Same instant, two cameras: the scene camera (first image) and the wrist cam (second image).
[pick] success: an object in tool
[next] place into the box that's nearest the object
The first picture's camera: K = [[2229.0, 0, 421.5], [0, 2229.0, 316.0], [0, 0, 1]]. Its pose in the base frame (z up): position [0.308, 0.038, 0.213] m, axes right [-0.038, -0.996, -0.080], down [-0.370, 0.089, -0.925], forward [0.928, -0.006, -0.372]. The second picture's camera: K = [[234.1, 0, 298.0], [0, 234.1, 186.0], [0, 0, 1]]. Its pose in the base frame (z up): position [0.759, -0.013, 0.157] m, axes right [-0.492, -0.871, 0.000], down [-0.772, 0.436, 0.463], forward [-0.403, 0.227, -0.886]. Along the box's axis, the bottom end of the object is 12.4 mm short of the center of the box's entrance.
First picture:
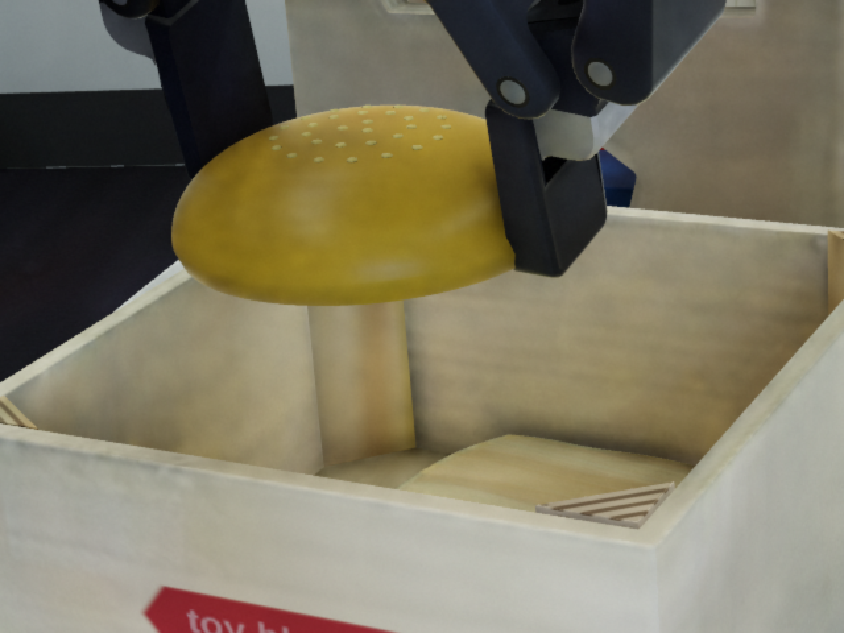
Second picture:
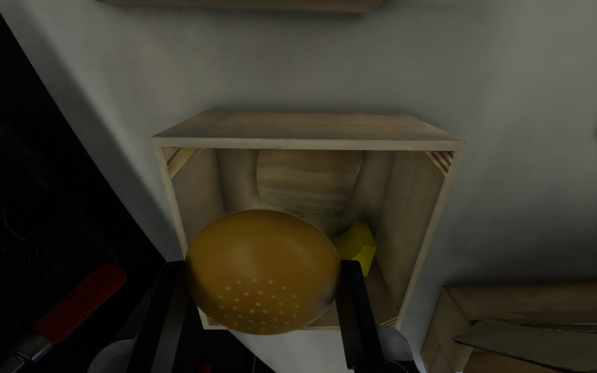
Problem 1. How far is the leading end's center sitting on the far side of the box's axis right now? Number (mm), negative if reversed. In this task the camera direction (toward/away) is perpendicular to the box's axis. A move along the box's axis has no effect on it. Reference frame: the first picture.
+15
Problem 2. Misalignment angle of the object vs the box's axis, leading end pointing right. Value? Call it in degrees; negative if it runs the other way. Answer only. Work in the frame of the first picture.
0
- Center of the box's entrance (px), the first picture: (455, 324)
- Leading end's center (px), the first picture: (370, 239)
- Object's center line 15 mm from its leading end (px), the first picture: (362, 161)
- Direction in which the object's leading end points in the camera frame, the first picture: [0.09, 0.92, 0.37]
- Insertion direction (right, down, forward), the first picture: [0.08, 0.92, 0.37]
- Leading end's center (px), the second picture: (265, 267)
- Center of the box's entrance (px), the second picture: (304, 257)
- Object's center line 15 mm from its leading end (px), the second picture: (260, 294)
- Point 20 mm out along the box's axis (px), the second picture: (305, 289)
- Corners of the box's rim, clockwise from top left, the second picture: (160, 146), (454, 150), (394, 327), (208, 326)
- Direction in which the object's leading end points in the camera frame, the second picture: [0.00, -0.47, 0.88]
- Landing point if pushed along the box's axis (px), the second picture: (268, 249)
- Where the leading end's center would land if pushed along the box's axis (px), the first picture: (376, 302)
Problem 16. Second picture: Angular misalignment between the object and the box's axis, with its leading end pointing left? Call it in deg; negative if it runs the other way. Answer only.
0
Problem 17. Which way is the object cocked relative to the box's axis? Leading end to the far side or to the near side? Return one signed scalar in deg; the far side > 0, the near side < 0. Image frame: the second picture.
0
